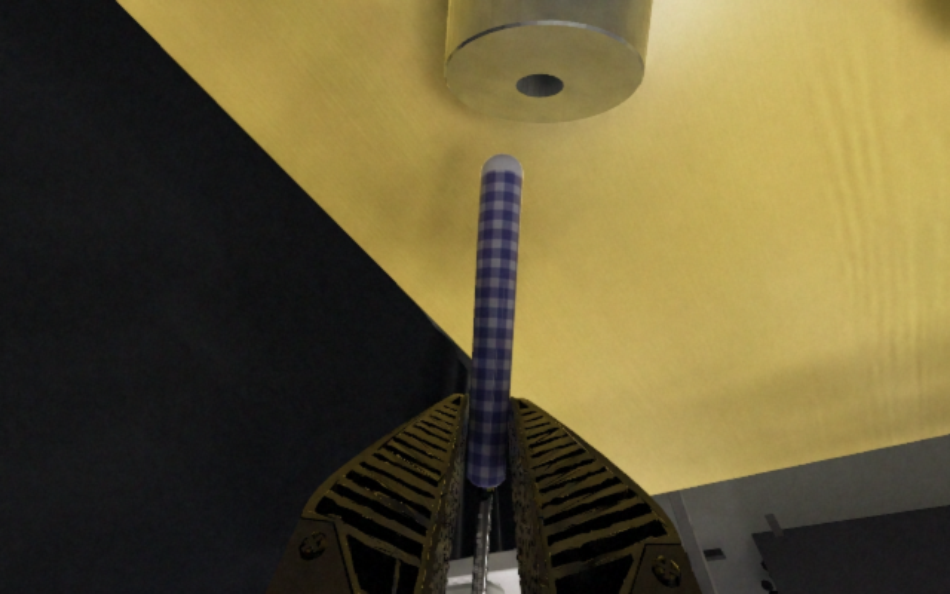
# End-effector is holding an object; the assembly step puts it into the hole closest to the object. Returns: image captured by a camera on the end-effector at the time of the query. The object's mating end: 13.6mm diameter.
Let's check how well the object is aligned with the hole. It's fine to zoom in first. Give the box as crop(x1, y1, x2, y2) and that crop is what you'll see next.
crop(340, 20, 610, 290)
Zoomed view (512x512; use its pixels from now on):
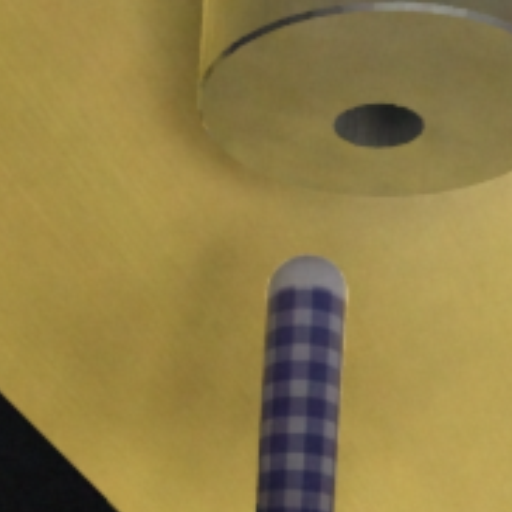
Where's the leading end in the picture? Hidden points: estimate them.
(308, 260)
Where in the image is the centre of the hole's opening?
(378, 127)
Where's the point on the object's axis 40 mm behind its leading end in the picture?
(295, 493)
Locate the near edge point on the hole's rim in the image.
(382, 103)
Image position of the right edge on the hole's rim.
(424, 128)
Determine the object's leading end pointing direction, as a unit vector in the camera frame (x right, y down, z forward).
[0.06, -0.99, 0.15]
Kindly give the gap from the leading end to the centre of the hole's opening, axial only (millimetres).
21.0 mm
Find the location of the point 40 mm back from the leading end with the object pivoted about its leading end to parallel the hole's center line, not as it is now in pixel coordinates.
(288, 497)
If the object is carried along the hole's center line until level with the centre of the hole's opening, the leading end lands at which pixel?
(319, 130)
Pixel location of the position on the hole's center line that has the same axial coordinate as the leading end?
(366, 260)
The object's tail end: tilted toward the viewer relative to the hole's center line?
yes
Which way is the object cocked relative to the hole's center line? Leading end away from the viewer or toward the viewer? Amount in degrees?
away, 14 degrees
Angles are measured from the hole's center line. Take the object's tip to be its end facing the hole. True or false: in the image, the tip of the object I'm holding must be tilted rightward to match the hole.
True
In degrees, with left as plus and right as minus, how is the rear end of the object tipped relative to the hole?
-2°
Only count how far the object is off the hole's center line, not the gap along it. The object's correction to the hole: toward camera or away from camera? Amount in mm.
Toward camera, 1.8 mm.
